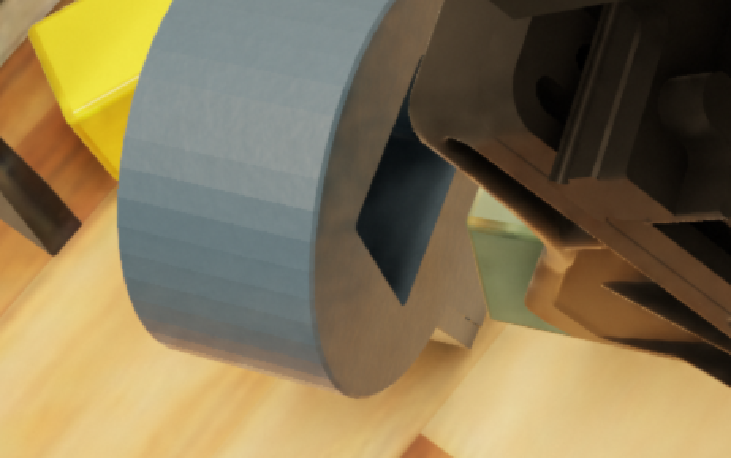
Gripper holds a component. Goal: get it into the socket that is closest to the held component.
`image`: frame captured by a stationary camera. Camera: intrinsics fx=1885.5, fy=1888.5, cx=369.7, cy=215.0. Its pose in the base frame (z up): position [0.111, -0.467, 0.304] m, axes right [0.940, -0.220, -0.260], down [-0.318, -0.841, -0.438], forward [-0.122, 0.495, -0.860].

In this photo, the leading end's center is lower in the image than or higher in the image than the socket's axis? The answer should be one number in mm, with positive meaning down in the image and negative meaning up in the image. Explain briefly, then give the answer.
Leading end at (502, 201), socket at (413, 183)
Gap along the axis ≈ 17.0 mm
Pushed straight in, it lands at (409, 180)
Its miss has a component of 2.1 px up in the image
Scale that way ≈ 5.88 px/mm
Offset = 2.1 / 5.88 = 0.4 mm
Final answer: -0.4

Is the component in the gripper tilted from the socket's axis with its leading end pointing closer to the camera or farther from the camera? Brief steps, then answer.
If it were straight, the component would be seen about 72° from end-on
It's seen about 74° from end-on
Its rear end leans 74 - 72 = 2° farther from the camera, so its leading end points closer to the camera
Final answer: closer

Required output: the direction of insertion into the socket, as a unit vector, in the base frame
[-0.83, 0.56, 0.00]

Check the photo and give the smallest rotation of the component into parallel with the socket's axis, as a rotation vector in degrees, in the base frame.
[-1, -1, -2]

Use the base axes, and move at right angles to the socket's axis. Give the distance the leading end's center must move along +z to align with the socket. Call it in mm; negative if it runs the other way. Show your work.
Move down in the image ≈ 0.4 mm, along [-0.52, -0.76, -0.39]
Move farther from the camera ≈ 1.8 mm, along [0.22, 0.32, -0.92]
z: 0.4 × -0.39 + 1.8 × -0.92 = -1.8 mm
Final answer: -1.8

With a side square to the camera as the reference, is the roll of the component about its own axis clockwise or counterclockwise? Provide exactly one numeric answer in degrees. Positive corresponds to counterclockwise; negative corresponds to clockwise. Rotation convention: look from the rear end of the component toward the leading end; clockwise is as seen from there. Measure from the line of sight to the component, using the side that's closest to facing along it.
-32

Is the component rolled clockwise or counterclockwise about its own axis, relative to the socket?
clockwise

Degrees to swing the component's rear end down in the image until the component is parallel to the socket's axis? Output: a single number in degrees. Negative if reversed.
1
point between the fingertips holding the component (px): (570, 234)
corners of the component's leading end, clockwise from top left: (519, 76), (539, 180), (486, 322), (461, 224)
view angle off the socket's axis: 69°
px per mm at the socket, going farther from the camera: 2.1
